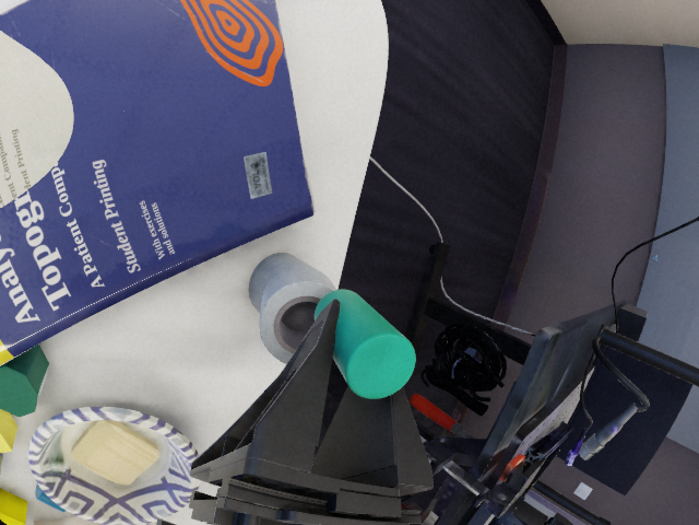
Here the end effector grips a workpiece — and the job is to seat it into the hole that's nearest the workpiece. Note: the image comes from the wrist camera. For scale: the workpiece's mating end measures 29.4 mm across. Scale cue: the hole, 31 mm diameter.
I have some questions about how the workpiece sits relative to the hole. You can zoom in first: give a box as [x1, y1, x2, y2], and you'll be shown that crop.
[240, 220, 410, 390]
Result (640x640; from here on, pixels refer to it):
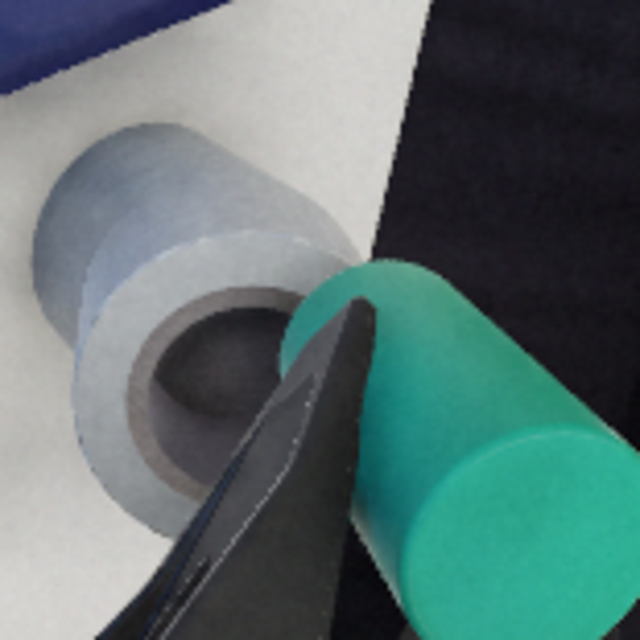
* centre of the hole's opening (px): (248, 402)
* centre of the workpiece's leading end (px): (377, 355)
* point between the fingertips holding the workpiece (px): (444, 376)
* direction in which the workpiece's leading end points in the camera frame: [-0.30, -0.19, 0.94]
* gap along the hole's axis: 11 mm
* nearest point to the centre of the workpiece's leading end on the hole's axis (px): (256, 430)
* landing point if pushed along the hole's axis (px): (363, 330)
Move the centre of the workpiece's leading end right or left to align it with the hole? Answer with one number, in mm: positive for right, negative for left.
-20
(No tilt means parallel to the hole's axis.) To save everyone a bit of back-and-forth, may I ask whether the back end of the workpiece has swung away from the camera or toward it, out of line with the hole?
Away
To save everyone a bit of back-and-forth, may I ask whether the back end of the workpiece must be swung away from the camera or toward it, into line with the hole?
Toward
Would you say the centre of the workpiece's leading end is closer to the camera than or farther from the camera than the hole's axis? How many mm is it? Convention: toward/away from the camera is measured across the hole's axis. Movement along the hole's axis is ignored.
closer, 4 mm
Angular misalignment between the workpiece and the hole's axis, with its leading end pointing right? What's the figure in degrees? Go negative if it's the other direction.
-4.4
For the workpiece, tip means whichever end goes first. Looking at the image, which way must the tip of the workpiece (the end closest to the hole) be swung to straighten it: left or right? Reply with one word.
right
